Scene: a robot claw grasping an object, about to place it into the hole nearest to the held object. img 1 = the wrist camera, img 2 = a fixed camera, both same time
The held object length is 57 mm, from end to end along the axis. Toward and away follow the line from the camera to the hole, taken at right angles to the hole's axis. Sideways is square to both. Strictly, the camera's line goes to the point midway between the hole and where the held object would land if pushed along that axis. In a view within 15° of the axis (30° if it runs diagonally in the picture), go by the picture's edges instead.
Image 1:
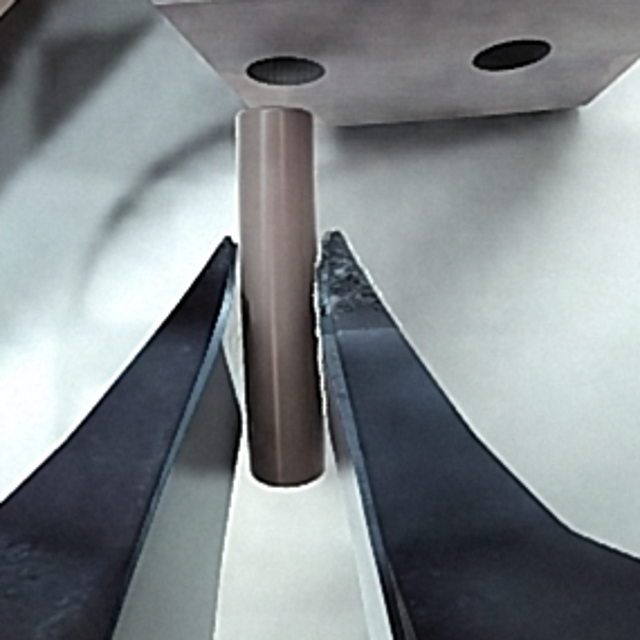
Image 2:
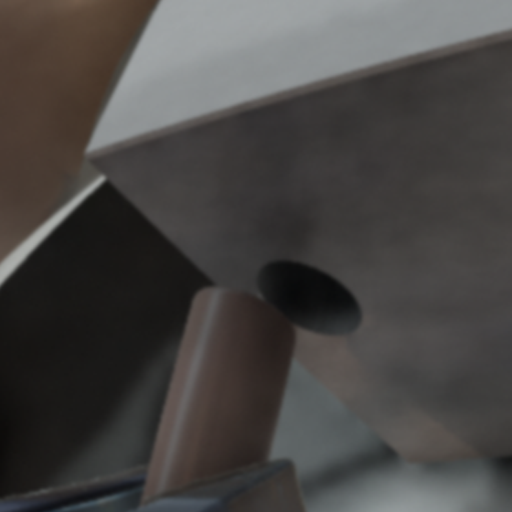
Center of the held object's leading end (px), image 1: (275,113)
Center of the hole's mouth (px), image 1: (285,72)
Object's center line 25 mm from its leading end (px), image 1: (279,273)
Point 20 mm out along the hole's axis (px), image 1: (288,186)
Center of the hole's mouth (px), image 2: (309,300)
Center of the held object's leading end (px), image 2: (246,316)
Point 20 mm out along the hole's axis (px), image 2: (275,428)
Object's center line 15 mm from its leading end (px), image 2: (220,425)
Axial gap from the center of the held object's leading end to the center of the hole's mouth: 9.7 mm
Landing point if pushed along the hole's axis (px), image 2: (265,255)
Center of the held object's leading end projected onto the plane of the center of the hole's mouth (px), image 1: (274,54)
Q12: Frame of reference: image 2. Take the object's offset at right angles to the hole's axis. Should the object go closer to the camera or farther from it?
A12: Farther
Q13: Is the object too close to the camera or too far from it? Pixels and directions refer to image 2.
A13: Too close
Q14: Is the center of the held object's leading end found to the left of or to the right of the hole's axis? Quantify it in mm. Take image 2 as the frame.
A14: 7.5 mm left
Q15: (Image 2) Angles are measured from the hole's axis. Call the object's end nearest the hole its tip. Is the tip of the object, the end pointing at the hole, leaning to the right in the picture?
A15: No
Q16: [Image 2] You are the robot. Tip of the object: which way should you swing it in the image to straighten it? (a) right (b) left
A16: a
